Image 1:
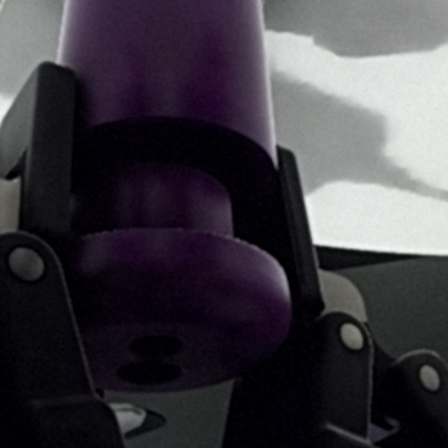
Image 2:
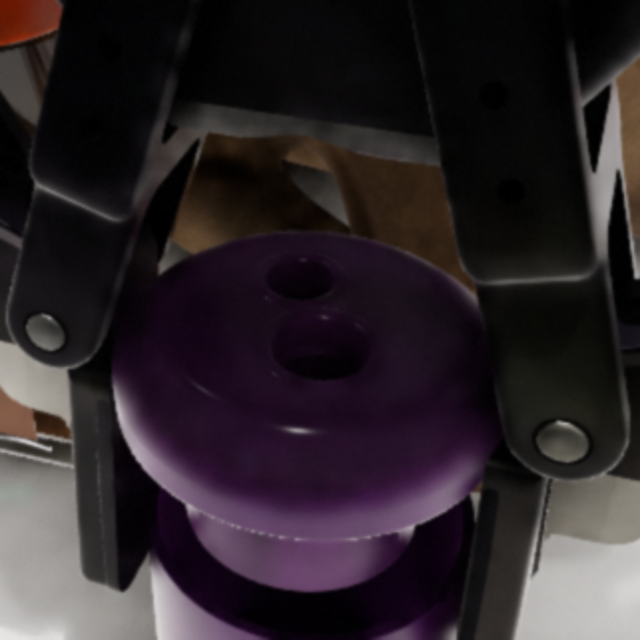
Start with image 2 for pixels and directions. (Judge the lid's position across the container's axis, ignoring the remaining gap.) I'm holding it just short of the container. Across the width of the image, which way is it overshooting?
To the left.
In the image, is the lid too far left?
Yes
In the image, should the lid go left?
No
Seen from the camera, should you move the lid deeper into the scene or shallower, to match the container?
Deeper
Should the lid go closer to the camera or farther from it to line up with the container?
Farther
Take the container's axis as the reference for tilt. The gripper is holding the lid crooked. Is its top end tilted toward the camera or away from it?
away
